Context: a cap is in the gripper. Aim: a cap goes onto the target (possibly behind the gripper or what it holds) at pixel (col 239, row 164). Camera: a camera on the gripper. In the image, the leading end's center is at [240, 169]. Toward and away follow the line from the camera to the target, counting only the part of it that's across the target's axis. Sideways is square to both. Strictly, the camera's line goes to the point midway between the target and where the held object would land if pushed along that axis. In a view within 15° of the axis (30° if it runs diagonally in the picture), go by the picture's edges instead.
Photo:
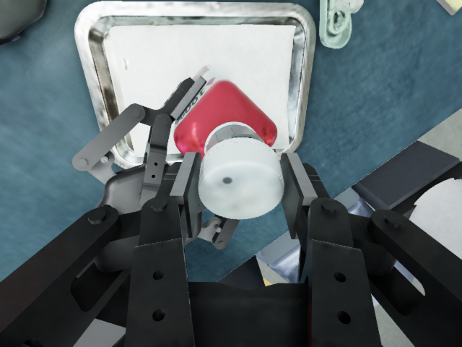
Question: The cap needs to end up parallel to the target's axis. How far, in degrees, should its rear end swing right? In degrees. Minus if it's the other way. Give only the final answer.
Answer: 13

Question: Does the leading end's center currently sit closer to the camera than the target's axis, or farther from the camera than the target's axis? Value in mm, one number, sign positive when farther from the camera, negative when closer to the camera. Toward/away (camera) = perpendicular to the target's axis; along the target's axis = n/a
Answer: -0.4

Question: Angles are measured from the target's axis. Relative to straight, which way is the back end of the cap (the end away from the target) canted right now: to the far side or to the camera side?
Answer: Far side

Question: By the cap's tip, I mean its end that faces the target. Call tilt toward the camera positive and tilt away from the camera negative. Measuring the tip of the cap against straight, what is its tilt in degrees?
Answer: +11°

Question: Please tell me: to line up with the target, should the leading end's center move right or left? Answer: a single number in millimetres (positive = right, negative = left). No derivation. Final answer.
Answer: 0.7

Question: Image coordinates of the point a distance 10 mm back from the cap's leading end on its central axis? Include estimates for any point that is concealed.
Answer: [240, 183]

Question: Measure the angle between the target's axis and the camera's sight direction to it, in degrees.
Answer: 29

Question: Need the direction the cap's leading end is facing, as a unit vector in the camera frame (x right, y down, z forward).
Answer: [0.00, -0.68, 0.73]

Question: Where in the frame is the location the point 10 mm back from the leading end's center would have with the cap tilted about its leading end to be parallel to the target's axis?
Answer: [244, 178]

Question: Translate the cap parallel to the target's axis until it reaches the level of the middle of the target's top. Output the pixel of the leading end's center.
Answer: [238, 164]
